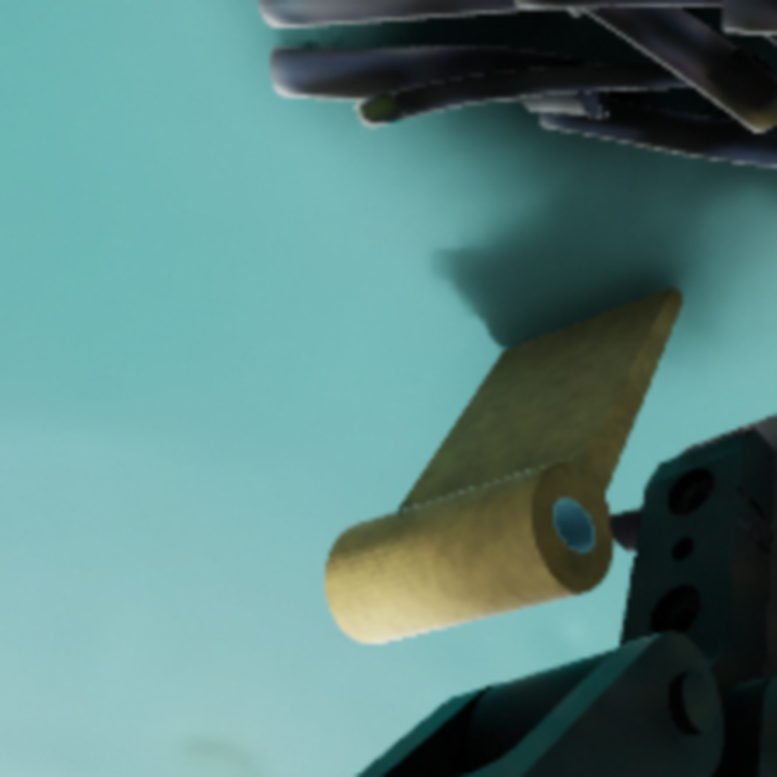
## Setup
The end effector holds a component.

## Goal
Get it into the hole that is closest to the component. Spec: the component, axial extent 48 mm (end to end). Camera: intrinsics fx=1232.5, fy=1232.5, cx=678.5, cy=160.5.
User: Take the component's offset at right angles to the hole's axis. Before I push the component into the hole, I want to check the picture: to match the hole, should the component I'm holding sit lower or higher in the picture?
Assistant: higher
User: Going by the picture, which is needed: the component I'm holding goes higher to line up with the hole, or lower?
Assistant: higher
